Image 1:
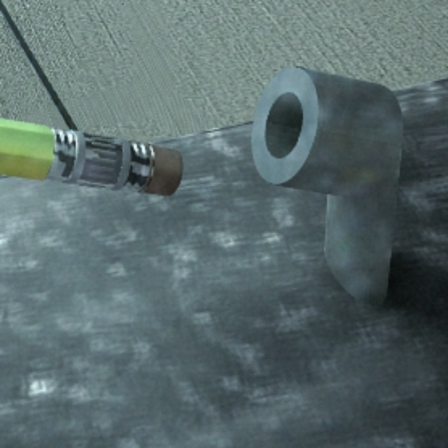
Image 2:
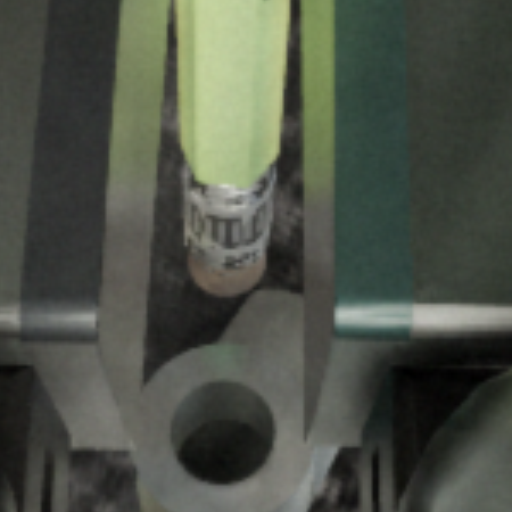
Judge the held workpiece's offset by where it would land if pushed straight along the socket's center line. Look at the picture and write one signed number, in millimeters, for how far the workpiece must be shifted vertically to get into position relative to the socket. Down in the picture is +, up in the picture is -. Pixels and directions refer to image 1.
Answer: -9 mm
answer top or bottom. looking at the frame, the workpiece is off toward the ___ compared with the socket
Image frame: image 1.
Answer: bottom
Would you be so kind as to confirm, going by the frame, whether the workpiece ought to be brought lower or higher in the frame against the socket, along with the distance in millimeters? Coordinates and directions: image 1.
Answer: Higher, 9 mm
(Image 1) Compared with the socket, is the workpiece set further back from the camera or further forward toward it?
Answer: Further back
